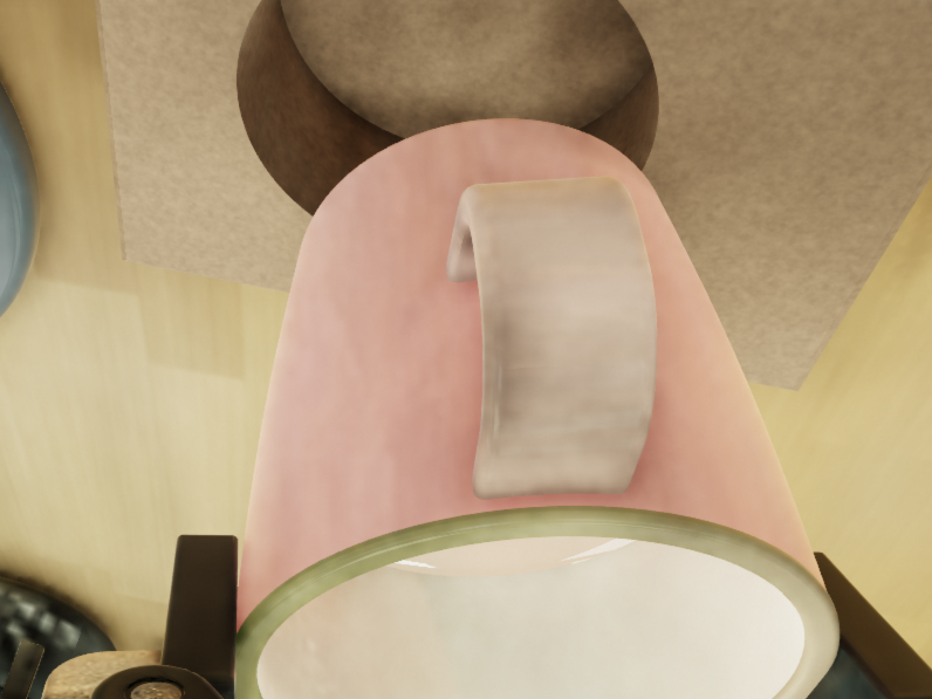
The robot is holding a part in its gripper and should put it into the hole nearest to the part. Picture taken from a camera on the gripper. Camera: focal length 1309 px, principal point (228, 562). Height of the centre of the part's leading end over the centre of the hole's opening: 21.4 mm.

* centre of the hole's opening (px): (439, 114)
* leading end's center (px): (477, 257)
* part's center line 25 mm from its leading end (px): (491, 397)
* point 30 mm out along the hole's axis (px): (400, 267)
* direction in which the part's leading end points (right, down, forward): [0.03, -0.85, 0.53]
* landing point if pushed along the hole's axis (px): (500, 150)
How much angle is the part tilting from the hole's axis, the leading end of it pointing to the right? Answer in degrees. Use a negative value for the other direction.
-13
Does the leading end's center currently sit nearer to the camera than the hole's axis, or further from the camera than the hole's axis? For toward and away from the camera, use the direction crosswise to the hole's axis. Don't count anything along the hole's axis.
further
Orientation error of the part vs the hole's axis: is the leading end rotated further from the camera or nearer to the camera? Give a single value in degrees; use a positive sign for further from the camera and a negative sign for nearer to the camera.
3
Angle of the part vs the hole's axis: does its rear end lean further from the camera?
no
